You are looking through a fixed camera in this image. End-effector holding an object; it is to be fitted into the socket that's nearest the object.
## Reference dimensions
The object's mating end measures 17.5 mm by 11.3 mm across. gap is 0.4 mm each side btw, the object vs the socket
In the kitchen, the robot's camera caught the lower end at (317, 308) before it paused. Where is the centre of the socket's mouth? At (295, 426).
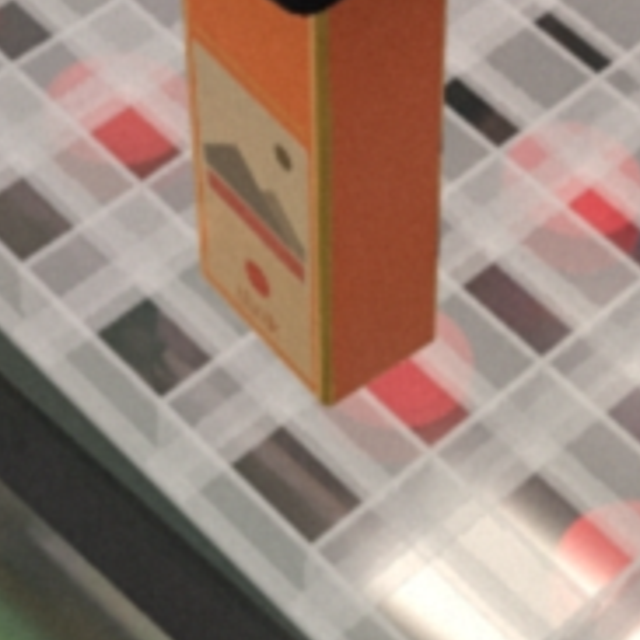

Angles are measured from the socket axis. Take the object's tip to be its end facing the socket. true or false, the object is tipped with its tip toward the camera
true
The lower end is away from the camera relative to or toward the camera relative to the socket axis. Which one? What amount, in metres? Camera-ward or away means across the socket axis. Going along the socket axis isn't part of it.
Toward, 0.0016 m
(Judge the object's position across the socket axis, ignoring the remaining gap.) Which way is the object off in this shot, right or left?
It's off to the right.
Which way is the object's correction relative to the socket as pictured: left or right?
Left
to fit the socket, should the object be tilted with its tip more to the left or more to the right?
left
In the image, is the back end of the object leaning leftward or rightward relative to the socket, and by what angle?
Leftward, 2°
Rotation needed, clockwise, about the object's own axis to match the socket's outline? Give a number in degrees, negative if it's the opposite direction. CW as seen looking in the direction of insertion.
-6
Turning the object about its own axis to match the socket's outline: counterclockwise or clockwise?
Counterclockwise
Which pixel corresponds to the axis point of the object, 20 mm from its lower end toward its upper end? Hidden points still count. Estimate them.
(314, 142)
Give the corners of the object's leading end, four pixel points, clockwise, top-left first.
(197, 274), (308, 209), (440, 342), (326, 414)
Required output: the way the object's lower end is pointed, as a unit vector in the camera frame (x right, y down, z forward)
[-0.03, 0.72, 0.70]
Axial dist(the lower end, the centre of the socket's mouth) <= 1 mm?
No
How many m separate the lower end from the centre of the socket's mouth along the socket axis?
0.0201 m
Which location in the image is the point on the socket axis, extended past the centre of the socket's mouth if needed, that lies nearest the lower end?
(301, 291)
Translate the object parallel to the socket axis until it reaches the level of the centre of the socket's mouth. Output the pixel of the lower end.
(310, 443)
